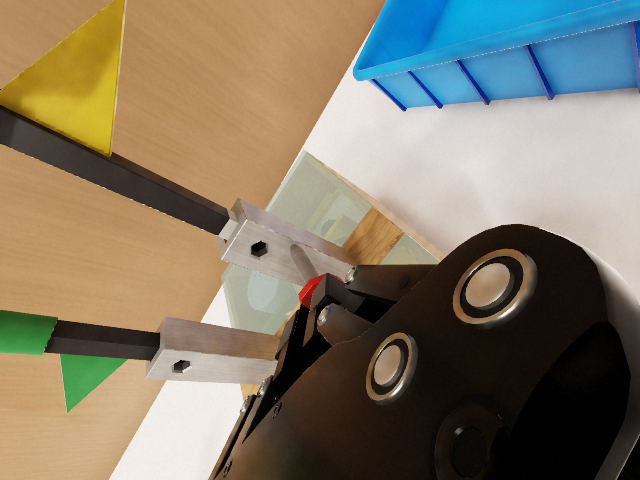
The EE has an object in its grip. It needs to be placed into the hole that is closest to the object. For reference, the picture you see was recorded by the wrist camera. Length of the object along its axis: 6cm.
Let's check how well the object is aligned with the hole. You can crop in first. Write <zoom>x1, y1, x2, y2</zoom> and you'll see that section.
<zoom>240, 210, 370, 340</zoom>
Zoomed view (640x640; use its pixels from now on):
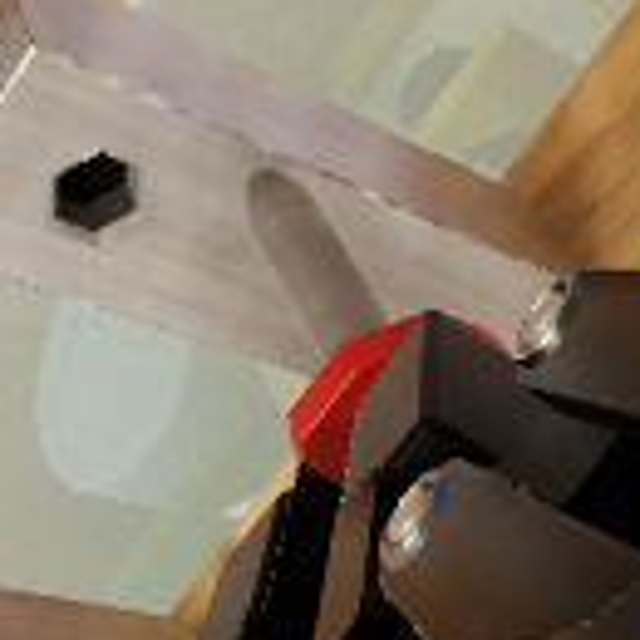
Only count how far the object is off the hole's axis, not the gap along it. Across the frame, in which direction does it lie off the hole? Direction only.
right
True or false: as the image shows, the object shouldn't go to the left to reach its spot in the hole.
False
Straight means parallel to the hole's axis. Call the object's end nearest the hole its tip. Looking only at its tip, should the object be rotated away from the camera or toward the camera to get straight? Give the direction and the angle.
Away from the camera, 3°
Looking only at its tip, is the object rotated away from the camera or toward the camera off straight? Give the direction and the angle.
Toward the camera, 3°
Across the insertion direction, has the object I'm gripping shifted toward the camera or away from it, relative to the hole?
It has shifted away from the camera.
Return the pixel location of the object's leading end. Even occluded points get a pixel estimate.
(263, 182)
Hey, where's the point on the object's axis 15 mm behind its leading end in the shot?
(330, 293)
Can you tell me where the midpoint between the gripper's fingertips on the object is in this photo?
(435, 451)
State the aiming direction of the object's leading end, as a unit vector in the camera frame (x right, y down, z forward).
[-0.41, -0.56, 0.72]
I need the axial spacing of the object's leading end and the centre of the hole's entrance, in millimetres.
1.9 mm
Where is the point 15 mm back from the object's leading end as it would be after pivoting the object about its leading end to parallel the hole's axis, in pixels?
(325, 287)
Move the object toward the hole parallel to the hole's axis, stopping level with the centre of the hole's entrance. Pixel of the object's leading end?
(256, 170)
